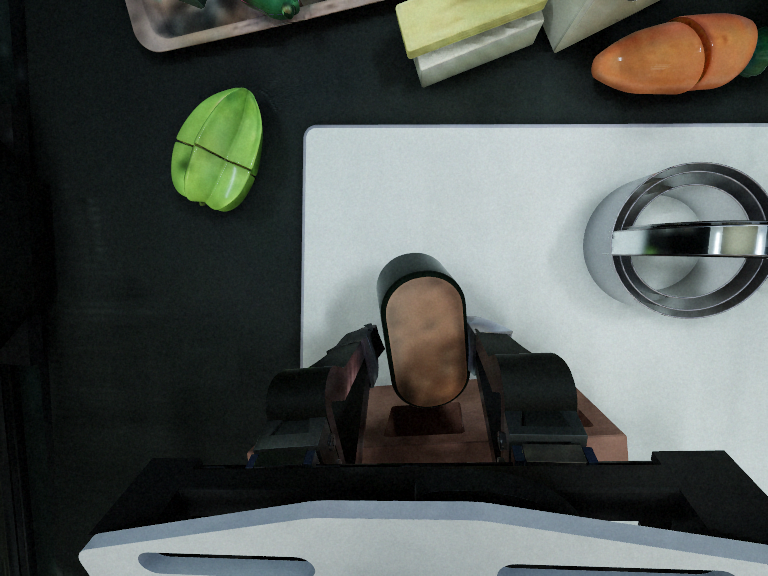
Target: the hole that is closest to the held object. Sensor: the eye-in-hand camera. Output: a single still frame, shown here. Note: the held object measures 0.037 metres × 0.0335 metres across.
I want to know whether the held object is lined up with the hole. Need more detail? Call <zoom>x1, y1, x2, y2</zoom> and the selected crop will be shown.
<zoom>290, 230, 590, 530</zoom>
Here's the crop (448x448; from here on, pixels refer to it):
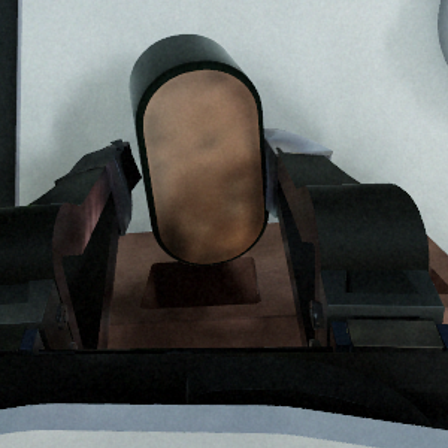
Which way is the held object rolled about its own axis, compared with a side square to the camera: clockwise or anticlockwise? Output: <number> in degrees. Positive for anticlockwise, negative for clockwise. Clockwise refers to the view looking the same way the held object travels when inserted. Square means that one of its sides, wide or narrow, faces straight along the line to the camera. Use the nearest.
+7
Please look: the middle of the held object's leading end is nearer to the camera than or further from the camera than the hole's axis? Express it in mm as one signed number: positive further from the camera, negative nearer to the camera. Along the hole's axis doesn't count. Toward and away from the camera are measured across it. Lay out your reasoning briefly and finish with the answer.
Leading end at [206, 236], hole at [200, 281]
Gap along the axis ≈ 16.0 mm
Pushed straight in, it lands at [211, 280]
Its miss has a component of 0.1 px nearer to the camera
Scale that way ≈ 1.3 px/mm
Offset = 0.1 / 1.3 = 0.1 mm
So: -0.1
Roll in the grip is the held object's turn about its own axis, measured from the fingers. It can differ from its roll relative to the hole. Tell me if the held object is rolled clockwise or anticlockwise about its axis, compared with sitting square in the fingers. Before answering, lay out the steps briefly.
Across its leading end, its midline runs from [184, 239] to [228, 232]
Square in the fingers, that would run from [184, 237] to [229, 234]
So it's rolled about 11° anticlockwise
So: Anticlockwise
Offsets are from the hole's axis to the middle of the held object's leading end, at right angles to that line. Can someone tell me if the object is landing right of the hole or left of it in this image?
It's landing right of it.
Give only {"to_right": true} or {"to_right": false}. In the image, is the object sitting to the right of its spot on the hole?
{"to_right": true}
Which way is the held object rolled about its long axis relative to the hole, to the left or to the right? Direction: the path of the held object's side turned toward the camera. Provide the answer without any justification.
Right
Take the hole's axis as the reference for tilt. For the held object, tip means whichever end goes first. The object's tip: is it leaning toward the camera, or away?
away
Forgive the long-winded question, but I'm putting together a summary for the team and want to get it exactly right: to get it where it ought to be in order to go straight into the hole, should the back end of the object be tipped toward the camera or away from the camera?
Away
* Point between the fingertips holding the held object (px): [193, 146]
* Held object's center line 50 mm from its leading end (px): [191, 103]
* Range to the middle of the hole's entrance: 20.1 cm
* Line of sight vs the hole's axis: 65 degrees
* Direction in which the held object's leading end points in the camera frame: [0.14, 0.93, 0.35]
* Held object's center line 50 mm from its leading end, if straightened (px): [189, 93]
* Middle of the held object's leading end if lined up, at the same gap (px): [195, 236]
